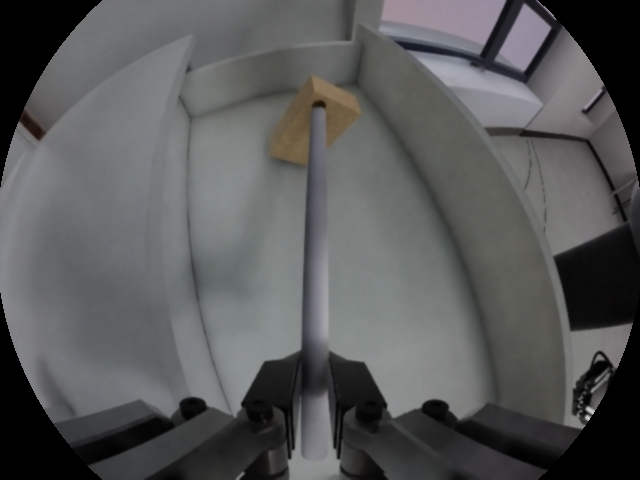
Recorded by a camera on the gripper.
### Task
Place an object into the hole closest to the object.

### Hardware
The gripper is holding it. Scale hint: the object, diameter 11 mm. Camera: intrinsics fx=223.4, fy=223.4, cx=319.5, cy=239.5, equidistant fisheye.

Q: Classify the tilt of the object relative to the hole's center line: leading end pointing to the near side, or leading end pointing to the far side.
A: far side
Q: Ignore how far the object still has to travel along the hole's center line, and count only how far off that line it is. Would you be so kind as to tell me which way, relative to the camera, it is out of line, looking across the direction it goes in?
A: Toward the camera
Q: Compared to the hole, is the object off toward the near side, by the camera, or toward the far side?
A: Toward the near side, 3.2 mm.
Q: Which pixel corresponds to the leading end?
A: (318, 111)
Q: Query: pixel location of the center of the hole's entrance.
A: (318, 106)
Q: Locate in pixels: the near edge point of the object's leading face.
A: (317, 105)
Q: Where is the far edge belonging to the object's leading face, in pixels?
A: (319, 116)
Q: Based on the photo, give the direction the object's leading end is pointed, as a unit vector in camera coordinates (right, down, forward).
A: [0.00, -0.90, 0.44]
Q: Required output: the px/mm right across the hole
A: 1.2
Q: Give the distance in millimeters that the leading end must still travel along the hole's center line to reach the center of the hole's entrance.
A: 11.2 mm
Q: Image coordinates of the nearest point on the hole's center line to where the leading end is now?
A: (320, 113)
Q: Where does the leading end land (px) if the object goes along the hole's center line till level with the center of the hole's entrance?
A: (316, 103)
